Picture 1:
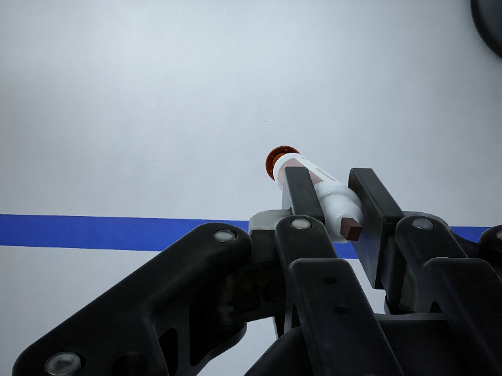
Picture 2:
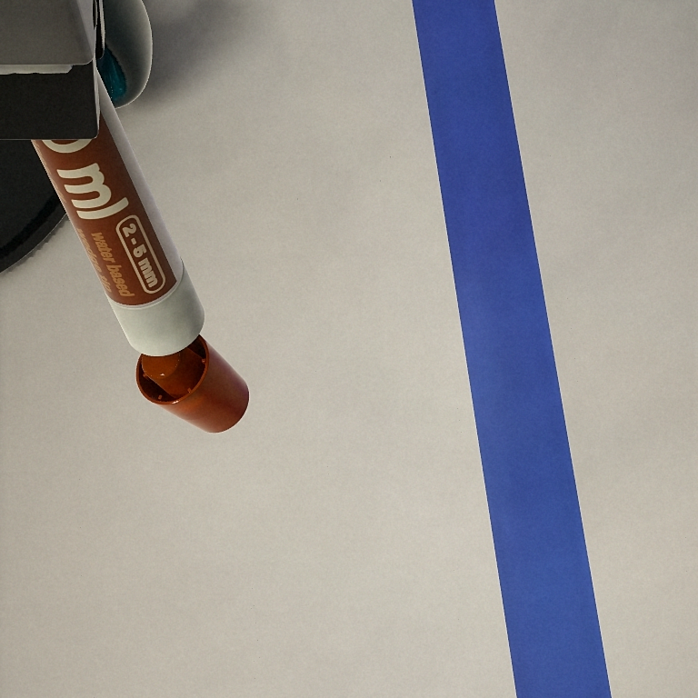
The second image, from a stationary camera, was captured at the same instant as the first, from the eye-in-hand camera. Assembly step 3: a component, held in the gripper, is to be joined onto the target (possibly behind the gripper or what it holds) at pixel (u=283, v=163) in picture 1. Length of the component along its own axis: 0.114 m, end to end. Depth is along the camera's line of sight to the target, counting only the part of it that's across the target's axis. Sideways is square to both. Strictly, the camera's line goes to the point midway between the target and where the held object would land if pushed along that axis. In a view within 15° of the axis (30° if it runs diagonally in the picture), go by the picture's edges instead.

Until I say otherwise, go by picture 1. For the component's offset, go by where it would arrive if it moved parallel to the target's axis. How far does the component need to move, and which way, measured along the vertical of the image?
4 mm toward the top
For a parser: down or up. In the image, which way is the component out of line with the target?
down
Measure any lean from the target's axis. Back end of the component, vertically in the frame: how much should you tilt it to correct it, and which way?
13°, up
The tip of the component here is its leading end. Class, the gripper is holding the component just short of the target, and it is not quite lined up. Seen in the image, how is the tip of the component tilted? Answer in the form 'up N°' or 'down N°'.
up 13°
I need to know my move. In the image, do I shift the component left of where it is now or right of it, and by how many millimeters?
Left of it, 5 mm
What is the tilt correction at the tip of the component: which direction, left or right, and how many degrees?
Right, 13°
